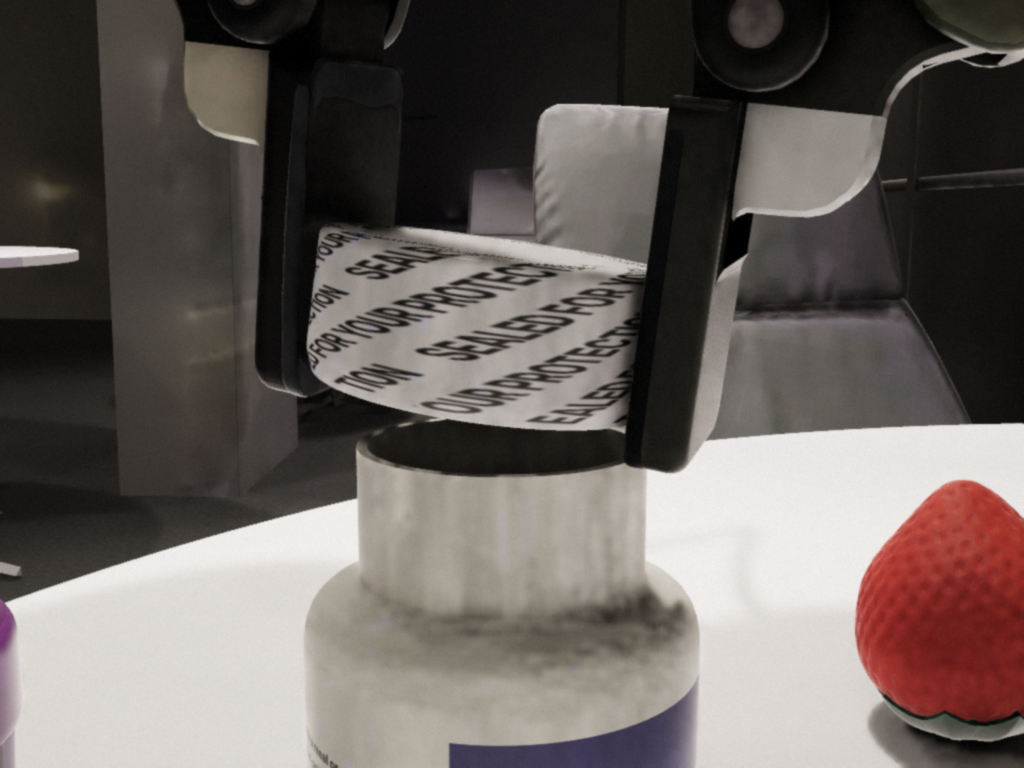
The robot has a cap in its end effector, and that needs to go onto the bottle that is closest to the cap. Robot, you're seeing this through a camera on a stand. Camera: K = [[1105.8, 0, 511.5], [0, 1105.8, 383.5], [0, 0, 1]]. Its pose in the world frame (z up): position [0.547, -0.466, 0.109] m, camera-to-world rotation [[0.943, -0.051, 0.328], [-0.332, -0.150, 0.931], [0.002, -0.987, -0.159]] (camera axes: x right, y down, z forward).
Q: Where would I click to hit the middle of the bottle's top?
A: [502, 442]
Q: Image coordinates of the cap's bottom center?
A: [479, 388]
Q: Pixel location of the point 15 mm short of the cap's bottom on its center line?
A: [497, 257]
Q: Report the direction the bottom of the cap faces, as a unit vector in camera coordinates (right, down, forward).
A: [-0.14, 0.97, 0.18]
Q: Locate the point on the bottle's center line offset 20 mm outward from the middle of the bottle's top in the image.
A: [502, 268]
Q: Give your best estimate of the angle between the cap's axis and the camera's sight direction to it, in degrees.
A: 79°
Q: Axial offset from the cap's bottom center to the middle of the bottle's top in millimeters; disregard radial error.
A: 6.5 mm
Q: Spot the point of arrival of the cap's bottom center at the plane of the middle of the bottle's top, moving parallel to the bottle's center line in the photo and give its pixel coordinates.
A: [480, 443]
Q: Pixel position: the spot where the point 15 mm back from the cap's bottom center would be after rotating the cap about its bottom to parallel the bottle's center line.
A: [479, 256]
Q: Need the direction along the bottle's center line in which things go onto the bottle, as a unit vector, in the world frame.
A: [0.00, 0.00, -1.00]
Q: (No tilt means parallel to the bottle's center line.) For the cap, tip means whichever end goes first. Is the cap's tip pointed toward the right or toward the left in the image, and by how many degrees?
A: Toward the left, 8°
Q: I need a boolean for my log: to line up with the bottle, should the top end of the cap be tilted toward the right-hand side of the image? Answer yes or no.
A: no
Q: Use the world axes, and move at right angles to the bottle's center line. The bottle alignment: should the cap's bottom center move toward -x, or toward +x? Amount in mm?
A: +x, 2.6 mm
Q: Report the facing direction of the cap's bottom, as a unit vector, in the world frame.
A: [-0.12, 0.07, -0.99]
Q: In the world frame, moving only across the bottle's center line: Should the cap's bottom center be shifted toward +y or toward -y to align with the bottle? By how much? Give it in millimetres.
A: -y, 0.3 mm
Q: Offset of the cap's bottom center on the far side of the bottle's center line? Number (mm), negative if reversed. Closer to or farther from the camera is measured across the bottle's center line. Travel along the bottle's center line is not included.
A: -0.5
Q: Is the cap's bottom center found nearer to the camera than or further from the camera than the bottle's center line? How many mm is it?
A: Nearer, 0.5 mm
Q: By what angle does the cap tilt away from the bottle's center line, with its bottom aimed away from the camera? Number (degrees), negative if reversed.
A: 1
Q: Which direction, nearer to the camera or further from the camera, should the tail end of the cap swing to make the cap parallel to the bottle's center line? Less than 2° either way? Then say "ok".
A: ok
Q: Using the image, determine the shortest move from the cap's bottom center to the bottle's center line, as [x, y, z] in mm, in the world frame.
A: [2.6, -0.3, 0.0]
